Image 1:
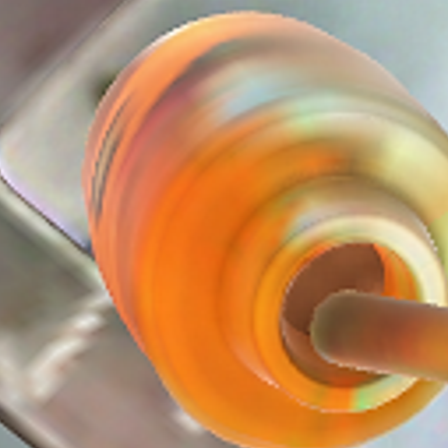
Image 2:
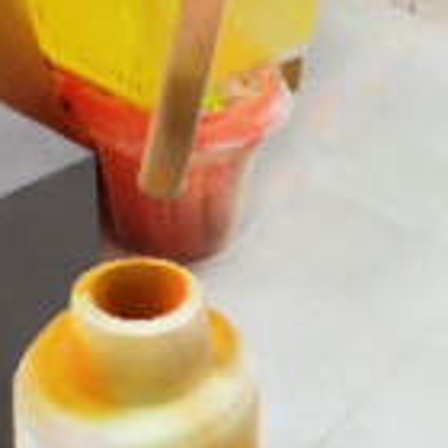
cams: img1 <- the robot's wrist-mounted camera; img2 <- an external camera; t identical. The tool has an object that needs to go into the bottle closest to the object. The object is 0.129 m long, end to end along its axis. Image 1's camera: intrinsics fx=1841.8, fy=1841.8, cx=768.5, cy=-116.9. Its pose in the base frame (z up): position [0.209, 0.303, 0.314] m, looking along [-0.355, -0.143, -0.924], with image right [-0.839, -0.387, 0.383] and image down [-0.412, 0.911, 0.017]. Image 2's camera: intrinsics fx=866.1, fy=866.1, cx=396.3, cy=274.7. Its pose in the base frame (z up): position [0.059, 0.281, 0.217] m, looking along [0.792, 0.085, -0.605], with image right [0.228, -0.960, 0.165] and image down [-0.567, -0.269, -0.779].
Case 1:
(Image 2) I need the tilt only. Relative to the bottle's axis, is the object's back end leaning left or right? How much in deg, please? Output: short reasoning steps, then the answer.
Leading end at [160, 188]
30 mm back along its center line: [178, 21]
If it were straight, that would be at [160, 0]
The difference has a component of 16.3 px right
At about 7.83 px/mm, that's 16.3 / 7.83 = 2.1 mm
Its back end leans asin(2.1 / 30) = 4° that way, so its leading end points left
=> 4° right
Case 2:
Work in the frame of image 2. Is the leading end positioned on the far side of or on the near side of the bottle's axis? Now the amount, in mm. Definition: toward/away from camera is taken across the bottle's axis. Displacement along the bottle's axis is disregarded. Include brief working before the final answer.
Image 2: leading end at [160, 188], bottle at [139, 291]
Image 1: leading end at [342, 325], bottle at [353, 313]
Let g be the gap along the axis, d the offset away from image 2's camera, and s the offset to the right in image 2
s ≈ 3.5 mm
In image 2 it looks 15.9 mm out along the axis: 0.77 g + 0.64 d - 0.01 s = 15.9
In image 1 it looks -1.4 mm across the axis (right is positive): -0.84 d + 0.54 s = -1.4
Solving: g = 17.4 mm, d = 3.9 mm
=> 3.9 mm to the far side
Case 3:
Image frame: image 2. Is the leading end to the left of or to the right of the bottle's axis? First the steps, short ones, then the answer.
Leading end at [160, 188], bottle at [139, 291]
Gap along the axis ≈ 17.5 mm
Pushed straight in, it lands at [160, 276]
Its miss has a component of 21.8 px right
Scale that way ≈ 6.3 px/mm
Offset = 21.8 / 6.3 = 3.5 mm
=> Right
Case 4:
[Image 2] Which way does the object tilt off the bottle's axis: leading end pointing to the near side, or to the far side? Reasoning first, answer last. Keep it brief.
If it were straight, the object would be seen about 57° from end-on
It's seen about 47° from end-on
Its back end leans 57 - 47 = 10° to the near side, so its leading end points to the far side
=> Far side
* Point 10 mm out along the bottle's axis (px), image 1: [371, 337]
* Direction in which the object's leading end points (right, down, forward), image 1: [-0.54, 0.06, 0.84]
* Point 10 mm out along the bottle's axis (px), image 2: [138, 242]
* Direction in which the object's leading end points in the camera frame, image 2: [-0.27, 0.65, 0.71]
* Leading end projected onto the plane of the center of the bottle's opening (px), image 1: [313, 285]
